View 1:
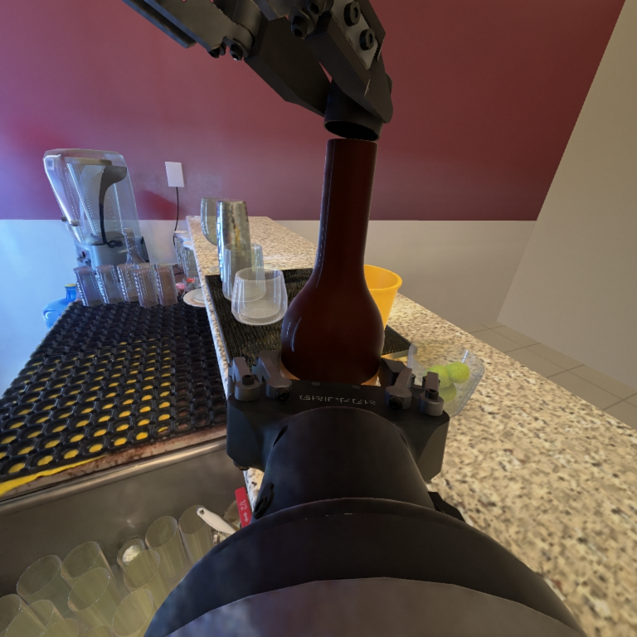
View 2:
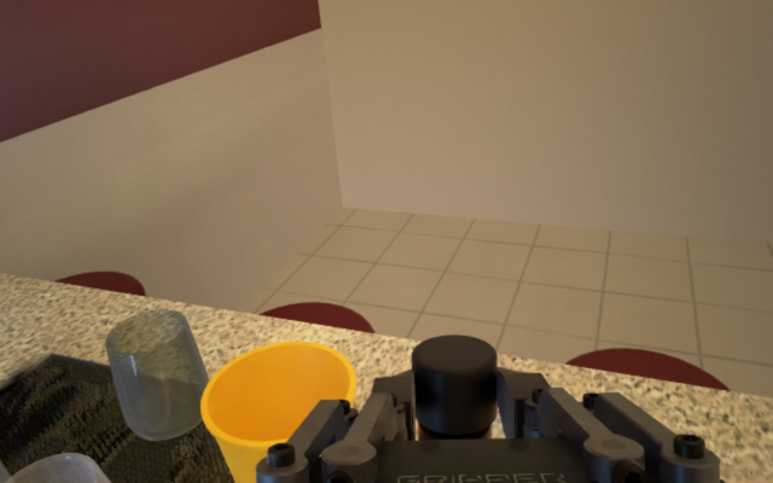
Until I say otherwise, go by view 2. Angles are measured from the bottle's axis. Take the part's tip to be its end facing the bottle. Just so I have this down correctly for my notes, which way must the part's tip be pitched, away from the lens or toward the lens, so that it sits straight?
Away
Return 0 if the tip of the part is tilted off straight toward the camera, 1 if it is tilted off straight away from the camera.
0
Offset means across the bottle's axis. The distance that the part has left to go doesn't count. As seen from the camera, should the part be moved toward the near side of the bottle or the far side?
far
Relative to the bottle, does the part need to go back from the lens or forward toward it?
Back from the lens, 2 mm.
